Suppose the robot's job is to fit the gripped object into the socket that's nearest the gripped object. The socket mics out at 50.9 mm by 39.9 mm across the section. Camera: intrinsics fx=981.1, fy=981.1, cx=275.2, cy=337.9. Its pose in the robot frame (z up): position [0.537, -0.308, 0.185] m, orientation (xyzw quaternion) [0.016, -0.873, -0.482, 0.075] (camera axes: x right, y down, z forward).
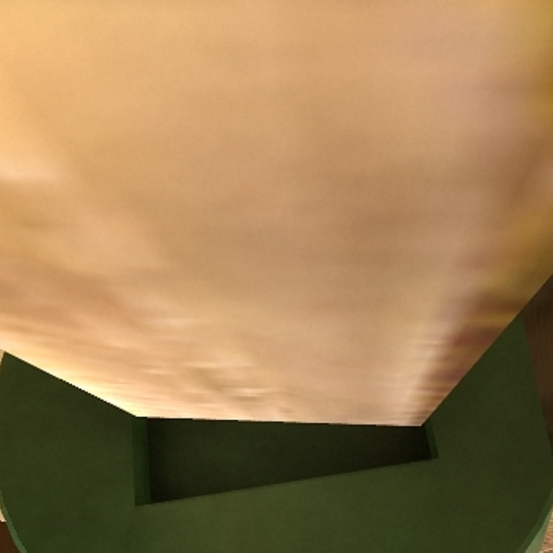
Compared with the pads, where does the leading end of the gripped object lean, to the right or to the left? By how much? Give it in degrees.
0 degrees

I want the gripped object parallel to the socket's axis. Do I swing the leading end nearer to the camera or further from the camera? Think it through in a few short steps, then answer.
If it were straight, the gripped object would be seen about 33° from end-on
It's seen about 12° from end-on
Its rear end leans 33 - 12 = 21° nearer to the camera, so its leading end points further from the camera
Answer: nearer

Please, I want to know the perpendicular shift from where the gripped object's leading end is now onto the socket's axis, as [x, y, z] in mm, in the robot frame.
[3.7, 0.9, 3.6]

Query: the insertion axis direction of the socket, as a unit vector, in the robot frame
[-0.23, 0.97, 0.00]

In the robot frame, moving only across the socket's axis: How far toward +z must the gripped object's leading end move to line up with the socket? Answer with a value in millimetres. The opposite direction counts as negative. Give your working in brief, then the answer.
Move to the right ≈ -4.1 mm, along [-0.97, -0.23, -0.09]
Move further from the camera ≈ -3.2 mm, along [0.09, 0.02, -1.00]
z: -4.1 × -0.09 + -3.2 × -1.0 = 3.6 mm
Answer: +3.6

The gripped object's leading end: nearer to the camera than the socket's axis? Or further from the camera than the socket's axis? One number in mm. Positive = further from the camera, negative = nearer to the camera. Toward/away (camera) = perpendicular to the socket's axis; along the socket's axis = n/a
+3.2

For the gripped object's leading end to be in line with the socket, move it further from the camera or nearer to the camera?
nearer

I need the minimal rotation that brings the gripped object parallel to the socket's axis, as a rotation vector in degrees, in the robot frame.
[20, 5, 1]

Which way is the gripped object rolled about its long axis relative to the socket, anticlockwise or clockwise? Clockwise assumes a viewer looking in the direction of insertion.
clockwise

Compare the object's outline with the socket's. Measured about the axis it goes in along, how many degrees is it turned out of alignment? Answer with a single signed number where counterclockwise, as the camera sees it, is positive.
-11 degrees

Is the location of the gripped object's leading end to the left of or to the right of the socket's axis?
right

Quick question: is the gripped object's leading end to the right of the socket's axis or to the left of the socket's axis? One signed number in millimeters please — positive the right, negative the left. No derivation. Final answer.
+4.1

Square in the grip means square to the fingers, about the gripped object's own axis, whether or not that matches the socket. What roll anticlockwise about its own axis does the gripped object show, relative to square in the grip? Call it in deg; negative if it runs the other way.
-10

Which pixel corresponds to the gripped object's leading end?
[281, 315]

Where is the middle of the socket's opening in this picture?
[272, 377]

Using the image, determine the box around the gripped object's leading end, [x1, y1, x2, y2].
[137, 211, 423, 426]

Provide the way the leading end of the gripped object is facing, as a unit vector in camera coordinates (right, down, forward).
[0.07, 0.18, 0.98]

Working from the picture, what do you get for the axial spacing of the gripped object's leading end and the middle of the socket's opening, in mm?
13.8

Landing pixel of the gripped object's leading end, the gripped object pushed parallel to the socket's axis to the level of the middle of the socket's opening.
[291, 356]

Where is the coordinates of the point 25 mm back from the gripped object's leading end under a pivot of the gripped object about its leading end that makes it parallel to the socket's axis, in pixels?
[260, 223]

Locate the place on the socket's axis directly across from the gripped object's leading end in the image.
[261, 337]
